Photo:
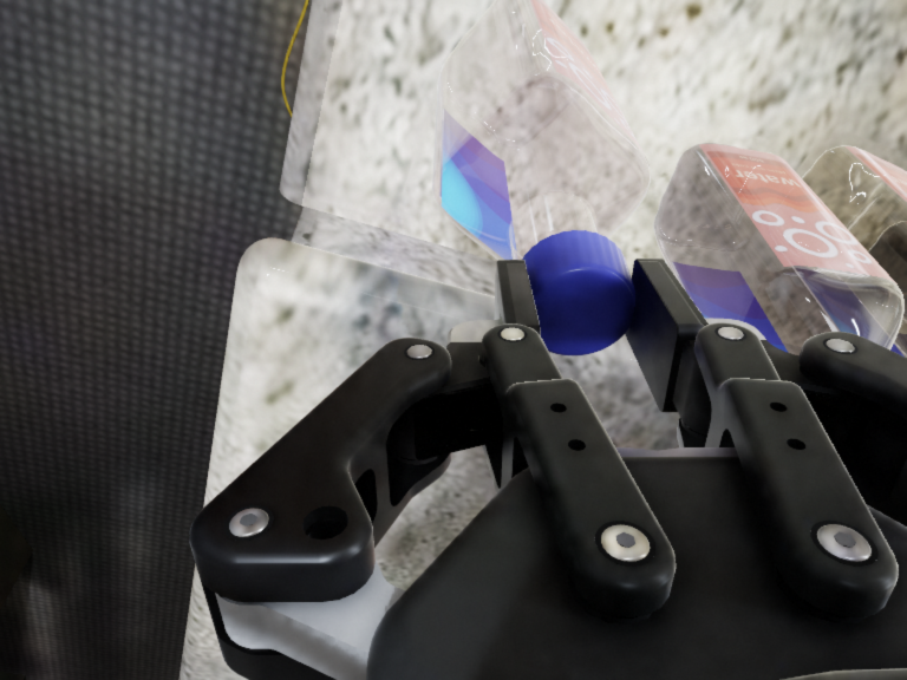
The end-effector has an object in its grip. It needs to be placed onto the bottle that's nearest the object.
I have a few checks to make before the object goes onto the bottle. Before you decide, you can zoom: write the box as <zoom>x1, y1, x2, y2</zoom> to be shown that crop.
<zoom>460, 210, 680, 430</zoom>
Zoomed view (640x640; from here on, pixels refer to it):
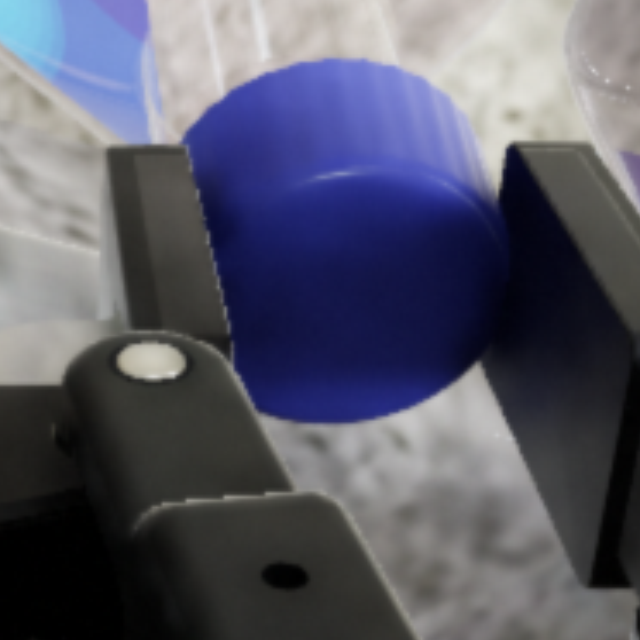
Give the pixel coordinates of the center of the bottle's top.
(288, 171)
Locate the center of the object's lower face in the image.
(321, 199)
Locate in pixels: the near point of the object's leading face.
(290, 63)
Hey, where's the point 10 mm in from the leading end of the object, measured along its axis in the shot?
(336, 261)
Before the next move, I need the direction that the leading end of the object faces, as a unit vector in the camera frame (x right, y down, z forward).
[0.00, -0.64, 0.77]
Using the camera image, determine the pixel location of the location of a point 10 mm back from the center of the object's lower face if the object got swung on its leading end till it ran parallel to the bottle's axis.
(336, 262)
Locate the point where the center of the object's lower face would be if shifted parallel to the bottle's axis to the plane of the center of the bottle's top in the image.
(317, 183)
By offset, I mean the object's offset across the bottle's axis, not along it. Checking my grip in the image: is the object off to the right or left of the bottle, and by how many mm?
Right, 2.4 mm
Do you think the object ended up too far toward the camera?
No
